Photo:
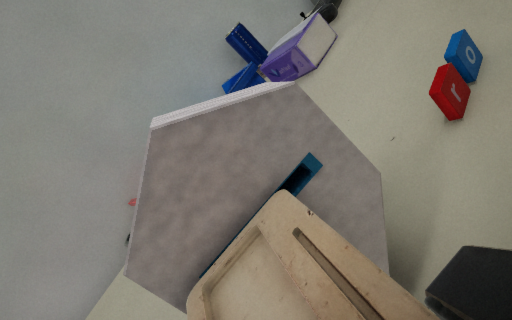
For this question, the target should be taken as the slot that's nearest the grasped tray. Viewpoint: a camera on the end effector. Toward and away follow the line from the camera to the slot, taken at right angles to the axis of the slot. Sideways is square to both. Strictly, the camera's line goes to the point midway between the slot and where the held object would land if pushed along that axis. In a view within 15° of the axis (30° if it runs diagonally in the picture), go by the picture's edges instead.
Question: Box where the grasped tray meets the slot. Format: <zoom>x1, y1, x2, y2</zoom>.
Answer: <zoom>130, 90, 360, 320</zoom>
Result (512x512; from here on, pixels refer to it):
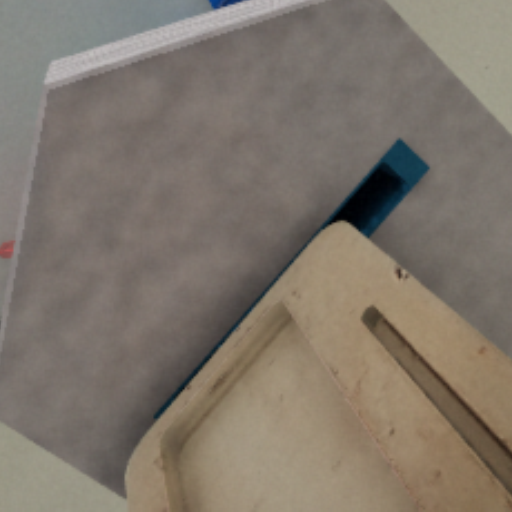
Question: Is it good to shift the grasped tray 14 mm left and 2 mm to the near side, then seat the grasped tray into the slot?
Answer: Not yet. That move goes the wrong way. Shift the grasped tray 14 mm right and 2 mm to the near side. Then guide it straight in.
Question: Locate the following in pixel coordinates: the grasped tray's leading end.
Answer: (243, 346)
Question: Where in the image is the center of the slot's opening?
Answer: (293, 290)
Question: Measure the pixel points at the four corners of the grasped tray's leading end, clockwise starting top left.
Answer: (326, 222), (353, 246), (162, 468), (131, 448)
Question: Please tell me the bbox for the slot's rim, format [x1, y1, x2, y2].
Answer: [173, 160, 410, 419]
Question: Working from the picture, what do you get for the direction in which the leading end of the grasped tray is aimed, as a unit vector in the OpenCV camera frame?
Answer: [-0.24, -0.19, 0.95]
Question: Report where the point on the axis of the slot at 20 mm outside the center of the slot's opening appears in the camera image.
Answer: (324, 333)
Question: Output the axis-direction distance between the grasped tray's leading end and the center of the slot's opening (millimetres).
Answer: 5 mm
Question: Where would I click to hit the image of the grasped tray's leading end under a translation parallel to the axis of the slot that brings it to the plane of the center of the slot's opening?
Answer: (238, 335)
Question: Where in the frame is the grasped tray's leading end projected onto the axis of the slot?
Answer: (300, 300)
